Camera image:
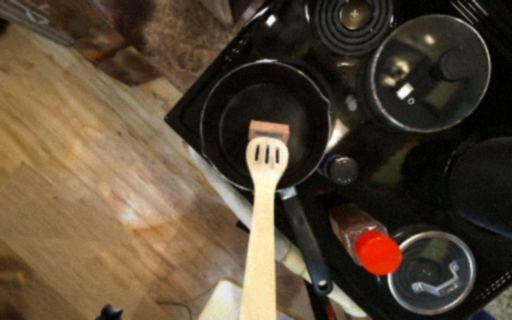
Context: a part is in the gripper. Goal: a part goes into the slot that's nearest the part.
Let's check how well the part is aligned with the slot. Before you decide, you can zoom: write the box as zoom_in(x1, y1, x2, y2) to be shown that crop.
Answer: zoom_in(200, 110, 330, 240)
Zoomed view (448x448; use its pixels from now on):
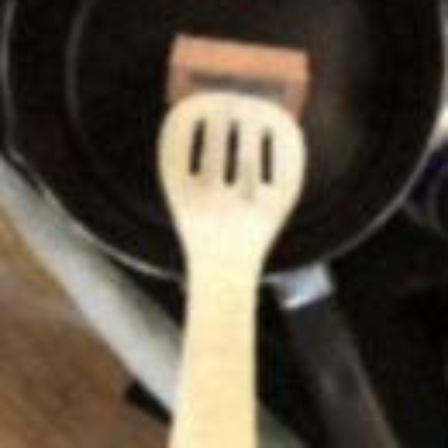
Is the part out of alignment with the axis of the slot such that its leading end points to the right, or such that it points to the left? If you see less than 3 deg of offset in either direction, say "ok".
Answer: ok
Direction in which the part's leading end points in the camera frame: [0.08, -0.58, 0.81]
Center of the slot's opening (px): [237, 85]
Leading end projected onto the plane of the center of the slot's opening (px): [237, 76]
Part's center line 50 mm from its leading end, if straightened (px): [232, 161]
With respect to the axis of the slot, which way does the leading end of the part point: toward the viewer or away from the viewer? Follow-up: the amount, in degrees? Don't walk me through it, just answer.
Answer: Toward, 0.3 deg
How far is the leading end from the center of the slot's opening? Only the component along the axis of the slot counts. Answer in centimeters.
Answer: Unclear from this far: roughly 0.00 to 2.90 cm. A closer look would settle it.
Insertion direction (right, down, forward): [0.08, -0.57, 0.81]
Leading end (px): [236, 98]
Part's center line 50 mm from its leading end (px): [232, 161]
